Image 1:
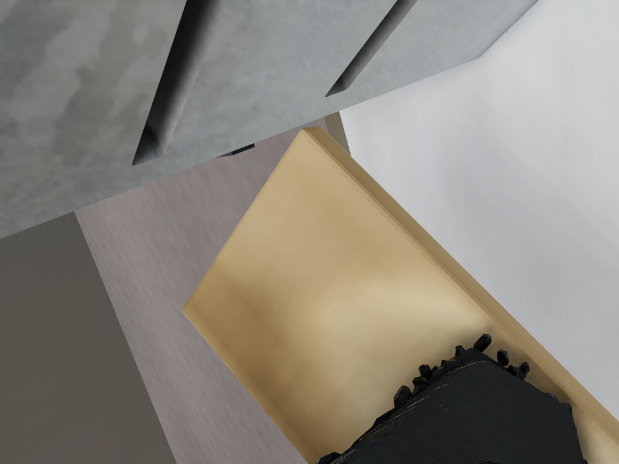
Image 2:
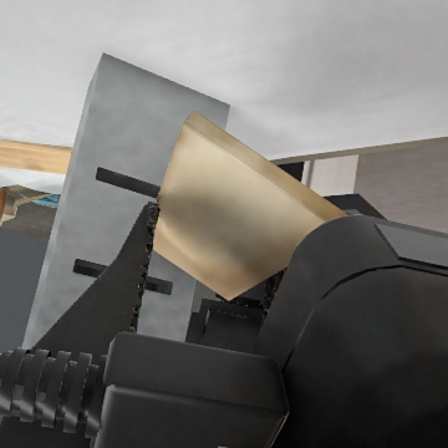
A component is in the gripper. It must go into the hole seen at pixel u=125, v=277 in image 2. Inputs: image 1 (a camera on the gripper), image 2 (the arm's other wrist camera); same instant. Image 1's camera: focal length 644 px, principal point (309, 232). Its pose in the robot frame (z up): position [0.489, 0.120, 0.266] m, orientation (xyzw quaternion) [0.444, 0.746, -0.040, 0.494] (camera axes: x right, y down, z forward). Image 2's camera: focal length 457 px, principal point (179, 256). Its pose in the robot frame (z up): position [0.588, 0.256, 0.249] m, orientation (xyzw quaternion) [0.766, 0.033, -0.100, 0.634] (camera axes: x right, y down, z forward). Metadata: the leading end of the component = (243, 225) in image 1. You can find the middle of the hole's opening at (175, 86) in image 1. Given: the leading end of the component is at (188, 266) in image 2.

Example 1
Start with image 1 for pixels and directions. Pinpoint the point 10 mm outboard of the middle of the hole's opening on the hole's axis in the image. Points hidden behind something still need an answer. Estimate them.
(209, 143)
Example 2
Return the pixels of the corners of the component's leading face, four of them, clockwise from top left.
(300, 126), (320, 123), (199, 302), (178, 311)
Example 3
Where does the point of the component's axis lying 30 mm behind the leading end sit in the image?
(357, 351)
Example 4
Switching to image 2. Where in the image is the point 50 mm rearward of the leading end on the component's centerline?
(217, 232)
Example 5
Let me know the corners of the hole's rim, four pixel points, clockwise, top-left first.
(75, 258), (173, 282), (170, 295), (72, 272)
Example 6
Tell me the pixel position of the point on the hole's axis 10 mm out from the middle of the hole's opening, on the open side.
(130, 276)
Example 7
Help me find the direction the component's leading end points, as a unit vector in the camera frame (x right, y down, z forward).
[-0.18, 0.26, 0.95]
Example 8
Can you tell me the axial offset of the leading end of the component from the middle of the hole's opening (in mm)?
18 mm
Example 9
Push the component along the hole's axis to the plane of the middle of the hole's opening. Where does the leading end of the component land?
(173, 269)
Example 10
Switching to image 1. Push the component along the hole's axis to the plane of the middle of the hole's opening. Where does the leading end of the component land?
(194, 141)
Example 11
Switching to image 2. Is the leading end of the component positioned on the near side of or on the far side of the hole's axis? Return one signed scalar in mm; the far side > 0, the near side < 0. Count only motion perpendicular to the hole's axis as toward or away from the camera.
25
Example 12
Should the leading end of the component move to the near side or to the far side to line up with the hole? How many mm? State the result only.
near side, 25 mm
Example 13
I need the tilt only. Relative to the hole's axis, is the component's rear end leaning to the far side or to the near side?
near side
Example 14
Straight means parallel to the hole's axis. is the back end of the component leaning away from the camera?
no
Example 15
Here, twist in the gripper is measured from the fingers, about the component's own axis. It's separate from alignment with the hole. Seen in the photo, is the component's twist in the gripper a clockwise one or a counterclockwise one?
It's a clockwise twist.
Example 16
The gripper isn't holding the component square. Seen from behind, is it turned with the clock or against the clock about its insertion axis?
It's turned with the clock.
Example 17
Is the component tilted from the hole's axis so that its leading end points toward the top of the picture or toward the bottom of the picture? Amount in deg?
down, 11°
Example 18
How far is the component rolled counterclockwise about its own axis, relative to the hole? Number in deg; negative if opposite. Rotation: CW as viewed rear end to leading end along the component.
-23
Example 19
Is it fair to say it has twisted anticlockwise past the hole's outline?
No
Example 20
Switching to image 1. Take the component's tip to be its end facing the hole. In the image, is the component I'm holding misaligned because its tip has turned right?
No
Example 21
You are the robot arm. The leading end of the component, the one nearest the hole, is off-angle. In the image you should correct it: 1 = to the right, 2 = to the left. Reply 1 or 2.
1
